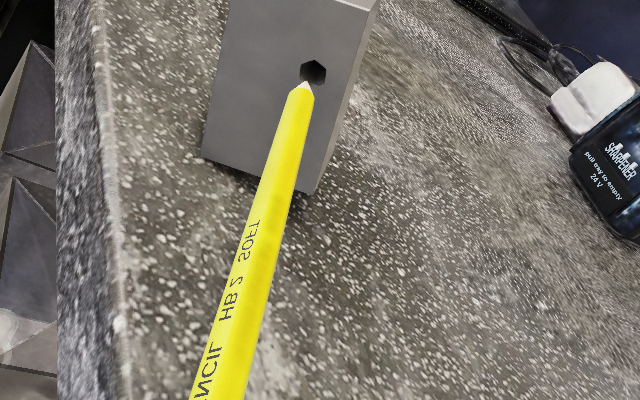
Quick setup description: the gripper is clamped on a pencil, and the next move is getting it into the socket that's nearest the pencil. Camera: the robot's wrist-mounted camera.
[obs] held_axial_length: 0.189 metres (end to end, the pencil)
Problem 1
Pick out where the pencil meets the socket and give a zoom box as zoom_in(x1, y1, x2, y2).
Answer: zoom_in(250, 30, 360, 140)
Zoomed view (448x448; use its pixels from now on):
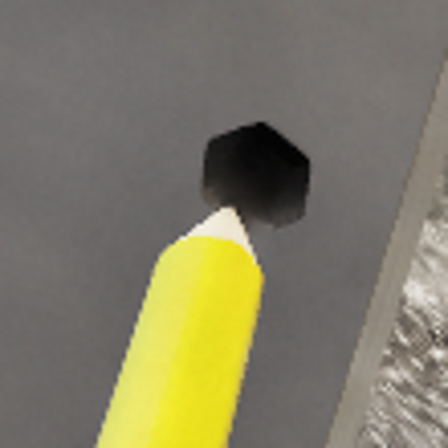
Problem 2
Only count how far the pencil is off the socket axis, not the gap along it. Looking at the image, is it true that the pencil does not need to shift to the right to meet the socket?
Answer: Yes
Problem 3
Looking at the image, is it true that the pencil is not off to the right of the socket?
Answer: No
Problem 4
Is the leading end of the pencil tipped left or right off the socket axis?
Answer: left
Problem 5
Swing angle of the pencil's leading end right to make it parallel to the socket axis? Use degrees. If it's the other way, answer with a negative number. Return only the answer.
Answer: 7
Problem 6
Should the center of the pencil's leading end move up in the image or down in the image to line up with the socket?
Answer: down
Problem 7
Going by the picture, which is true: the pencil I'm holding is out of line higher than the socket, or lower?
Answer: higher
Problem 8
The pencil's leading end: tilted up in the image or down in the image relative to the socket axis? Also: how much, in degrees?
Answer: up, 2°
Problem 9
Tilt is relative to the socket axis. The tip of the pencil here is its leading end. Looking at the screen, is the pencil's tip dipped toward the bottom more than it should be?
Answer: No
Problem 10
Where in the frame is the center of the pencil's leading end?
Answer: [230, 206]
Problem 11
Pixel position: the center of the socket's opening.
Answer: [255, 179]
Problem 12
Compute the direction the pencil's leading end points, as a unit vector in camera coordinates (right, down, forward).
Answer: [0.08, -0.51, 0.86]
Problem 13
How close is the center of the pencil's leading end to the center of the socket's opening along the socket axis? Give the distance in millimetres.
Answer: 10.8 mm
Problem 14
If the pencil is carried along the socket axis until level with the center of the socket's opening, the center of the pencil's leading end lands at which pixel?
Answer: [264, 158]
